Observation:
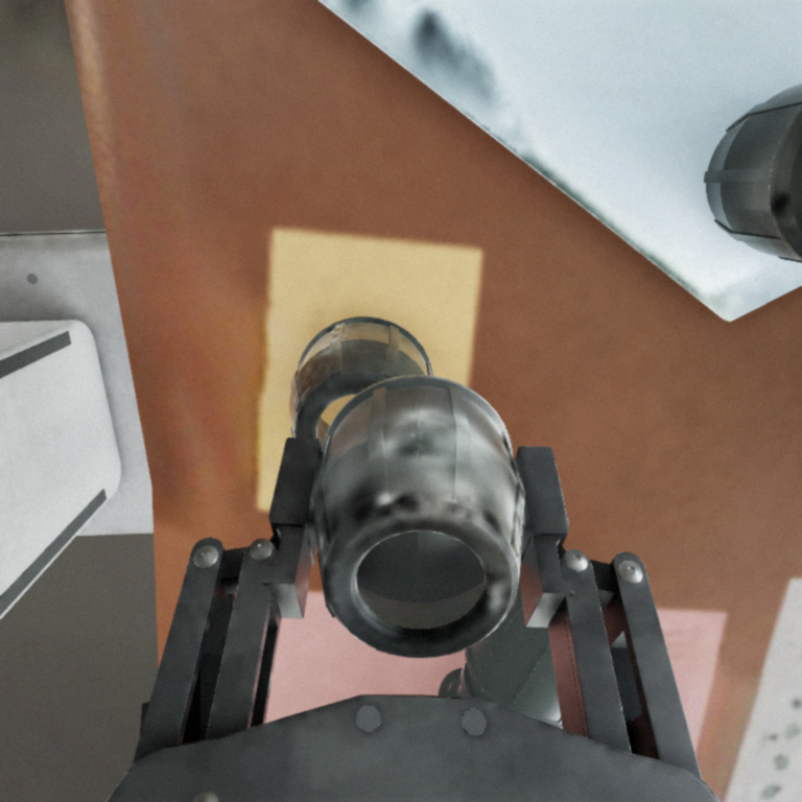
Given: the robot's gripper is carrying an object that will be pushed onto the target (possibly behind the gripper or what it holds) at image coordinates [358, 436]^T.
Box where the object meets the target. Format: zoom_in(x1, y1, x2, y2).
zoom_in(230, 280, 680, 730)
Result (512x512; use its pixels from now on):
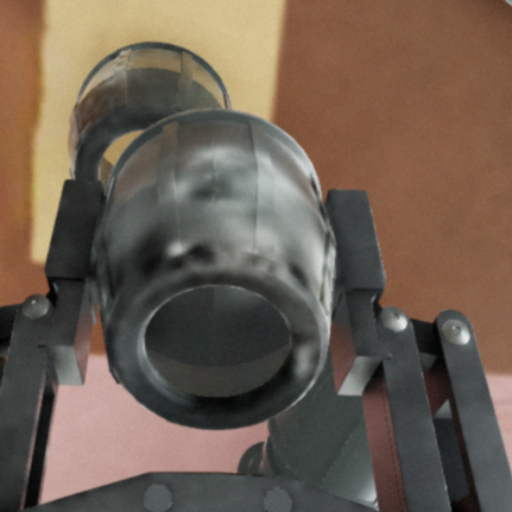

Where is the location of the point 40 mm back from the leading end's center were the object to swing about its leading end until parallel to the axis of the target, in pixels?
[224, 316]

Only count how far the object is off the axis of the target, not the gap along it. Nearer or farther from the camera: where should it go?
nearer

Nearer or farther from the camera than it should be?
farther

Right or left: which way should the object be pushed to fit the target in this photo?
It should be pushed to the left.

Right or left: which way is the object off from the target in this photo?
It's off to the right.

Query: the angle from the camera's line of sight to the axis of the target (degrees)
23.3°

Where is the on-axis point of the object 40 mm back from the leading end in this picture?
[216, 326]

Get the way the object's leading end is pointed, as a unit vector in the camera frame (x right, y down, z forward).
[0.01, -0.38, 0.92]

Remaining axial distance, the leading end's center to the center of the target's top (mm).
13.3 mm

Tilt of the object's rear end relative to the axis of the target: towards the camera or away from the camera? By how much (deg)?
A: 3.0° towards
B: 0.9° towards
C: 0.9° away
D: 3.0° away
D

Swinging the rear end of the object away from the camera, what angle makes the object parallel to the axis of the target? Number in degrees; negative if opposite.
-3.0

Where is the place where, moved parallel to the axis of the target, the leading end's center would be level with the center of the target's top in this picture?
[210, 183]

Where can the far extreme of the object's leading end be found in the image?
[210, 297]

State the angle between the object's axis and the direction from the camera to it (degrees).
28.7°

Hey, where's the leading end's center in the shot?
[212, 207]
